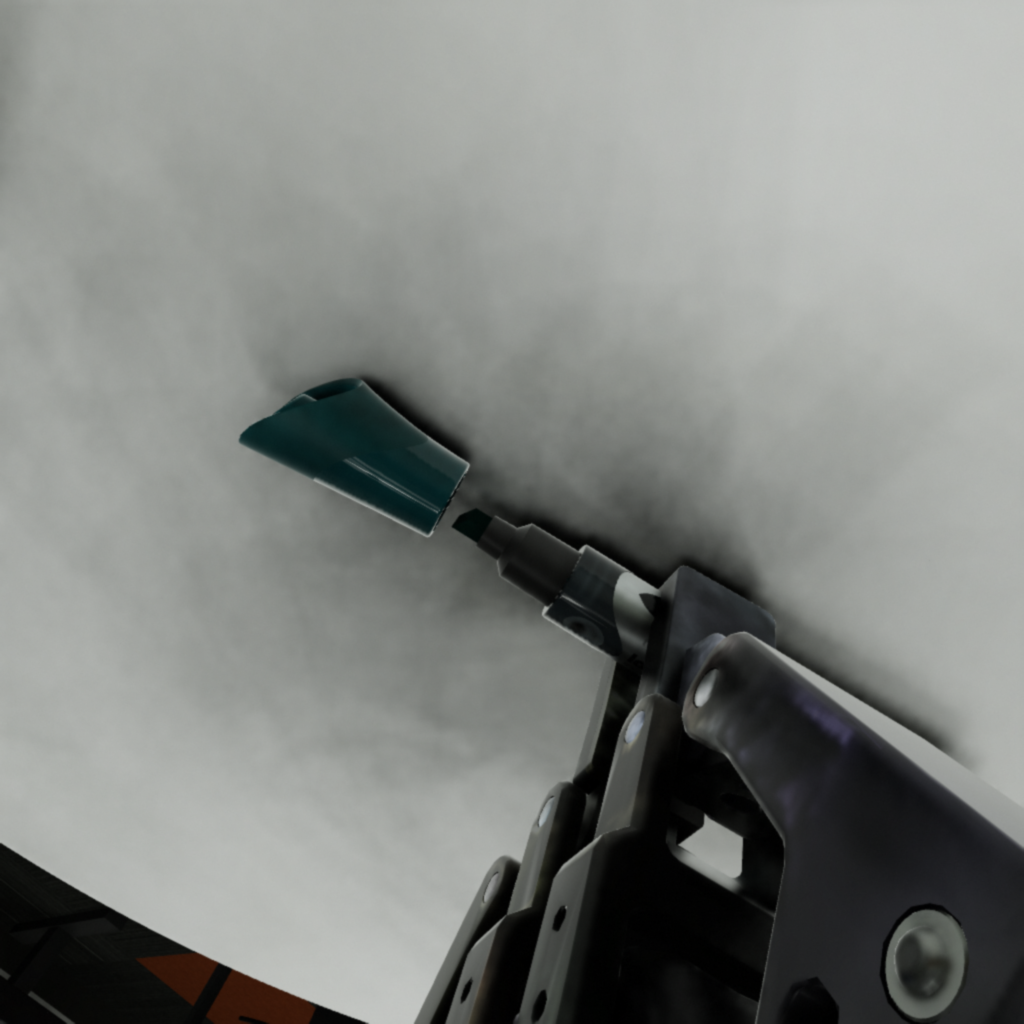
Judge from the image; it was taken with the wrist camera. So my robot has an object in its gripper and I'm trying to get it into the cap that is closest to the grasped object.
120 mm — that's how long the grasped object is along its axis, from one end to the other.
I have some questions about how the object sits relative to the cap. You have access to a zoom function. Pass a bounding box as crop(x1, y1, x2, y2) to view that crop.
crop(400, 400, 650, 650)
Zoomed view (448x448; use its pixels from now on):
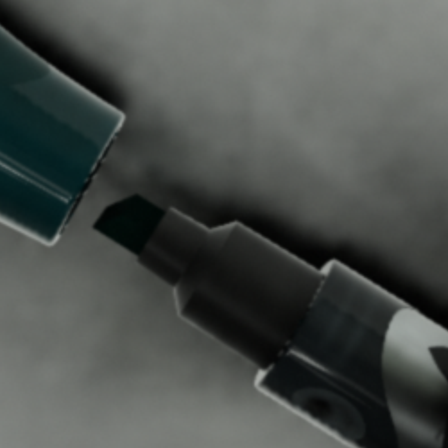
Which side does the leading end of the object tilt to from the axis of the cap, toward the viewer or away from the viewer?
Away
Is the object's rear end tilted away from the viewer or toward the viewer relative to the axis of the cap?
Toward
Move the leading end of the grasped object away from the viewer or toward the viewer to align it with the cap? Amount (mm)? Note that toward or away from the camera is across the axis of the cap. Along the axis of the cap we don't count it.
Can't tell exactly from this view: probably between 9.0 mm toward and 14.0 mm away. A closer look or another angle would help.
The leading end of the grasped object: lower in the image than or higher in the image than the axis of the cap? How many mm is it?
1.9 mm lower
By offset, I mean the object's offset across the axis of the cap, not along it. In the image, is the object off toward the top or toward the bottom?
Bottom
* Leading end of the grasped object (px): [103, 209]
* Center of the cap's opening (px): [89, 181]
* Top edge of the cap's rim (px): [120, 125]
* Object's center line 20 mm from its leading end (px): [257, 305]
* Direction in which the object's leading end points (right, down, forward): [-0.85, -0.53, 0.01]
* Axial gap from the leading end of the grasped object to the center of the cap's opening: 2.8 mm
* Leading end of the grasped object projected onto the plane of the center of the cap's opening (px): [81, 196]
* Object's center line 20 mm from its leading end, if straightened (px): [261, 297]
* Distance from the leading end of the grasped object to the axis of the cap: 3.2 mm
